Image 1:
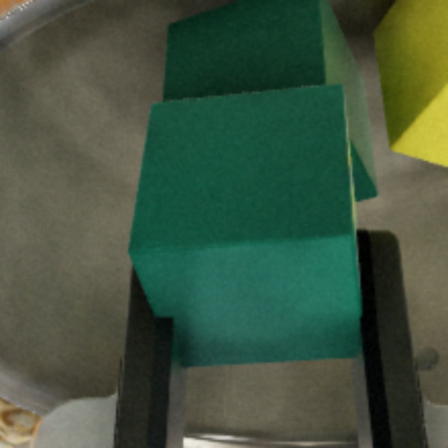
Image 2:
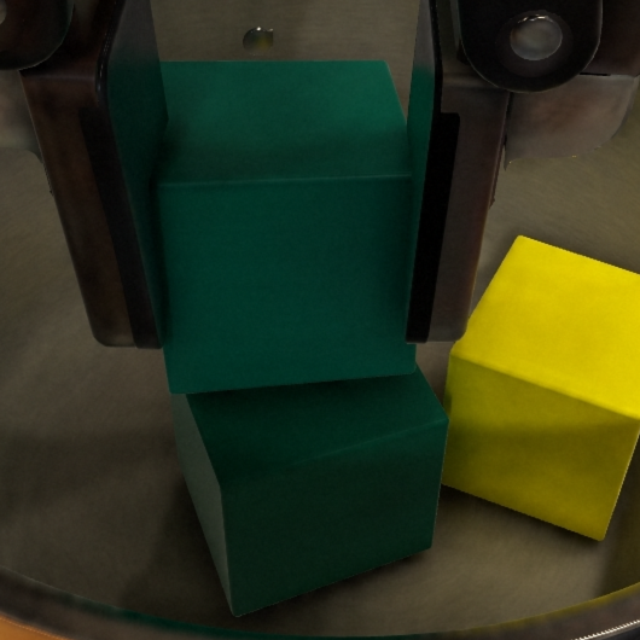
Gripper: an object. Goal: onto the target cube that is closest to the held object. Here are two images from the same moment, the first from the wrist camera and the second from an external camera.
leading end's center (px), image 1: (259, 159)
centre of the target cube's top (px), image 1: (272, 171)
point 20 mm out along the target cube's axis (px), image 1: (275, 271)
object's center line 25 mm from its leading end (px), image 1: (255, 284)
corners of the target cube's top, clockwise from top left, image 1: (156, 142), (326, 92), (380, 198), (229, 235)
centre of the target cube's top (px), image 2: (303, 369)
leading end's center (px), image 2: (288, 312)
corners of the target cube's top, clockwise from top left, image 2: (157, 321), (368, 275), (453, 419), (220, 488)
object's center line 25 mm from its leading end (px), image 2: (279, 146)
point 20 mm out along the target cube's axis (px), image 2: (302, 252)
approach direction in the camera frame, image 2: [-0.16, 0.73, 0.67]
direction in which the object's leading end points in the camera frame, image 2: [-0.12, 0.79, 0.61]
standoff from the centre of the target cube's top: 3 mm
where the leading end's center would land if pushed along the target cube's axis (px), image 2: (288, 330)
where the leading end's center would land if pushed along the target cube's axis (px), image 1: (259, 144)
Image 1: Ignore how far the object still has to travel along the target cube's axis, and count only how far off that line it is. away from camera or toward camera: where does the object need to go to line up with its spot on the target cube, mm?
away from camera, 7 mm
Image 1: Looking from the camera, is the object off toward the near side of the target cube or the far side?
Near side
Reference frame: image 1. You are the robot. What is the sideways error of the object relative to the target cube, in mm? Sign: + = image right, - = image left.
-2 mm
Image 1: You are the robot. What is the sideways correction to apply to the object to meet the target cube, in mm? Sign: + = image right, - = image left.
+2 mm
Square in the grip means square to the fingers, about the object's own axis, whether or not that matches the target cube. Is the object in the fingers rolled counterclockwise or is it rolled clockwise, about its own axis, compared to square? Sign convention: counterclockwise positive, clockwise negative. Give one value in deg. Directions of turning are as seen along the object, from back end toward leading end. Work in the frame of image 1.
7
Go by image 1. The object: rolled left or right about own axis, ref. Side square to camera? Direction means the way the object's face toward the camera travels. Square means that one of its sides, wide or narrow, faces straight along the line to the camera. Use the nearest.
left
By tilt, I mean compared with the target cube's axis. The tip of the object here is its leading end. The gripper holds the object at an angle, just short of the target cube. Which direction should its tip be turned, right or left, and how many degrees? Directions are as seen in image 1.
Left, 2 degrees
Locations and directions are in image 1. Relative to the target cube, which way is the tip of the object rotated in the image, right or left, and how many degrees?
Right, 2 degrees
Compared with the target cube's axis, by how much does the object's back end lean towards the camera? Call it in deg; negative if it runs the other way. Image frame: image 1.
5
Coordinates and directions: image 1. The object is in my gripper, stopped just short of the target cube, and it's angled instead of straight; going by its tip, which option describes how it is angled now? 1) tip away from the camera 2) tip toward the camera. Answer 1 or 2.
1
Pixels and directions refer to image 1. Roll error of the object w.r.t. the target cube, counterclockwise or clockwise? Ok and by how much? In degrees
clockwise, 14°
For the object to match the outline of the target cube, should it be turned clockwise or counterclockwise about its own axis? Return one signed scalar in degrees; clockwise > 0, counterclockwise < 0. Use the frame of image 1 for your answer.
-14
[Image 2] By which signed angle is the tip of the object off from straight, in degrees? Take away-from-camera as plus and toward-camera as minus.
-5°
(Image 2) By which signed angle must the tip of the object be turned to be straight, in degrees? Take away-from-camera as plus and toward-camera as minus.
+5°
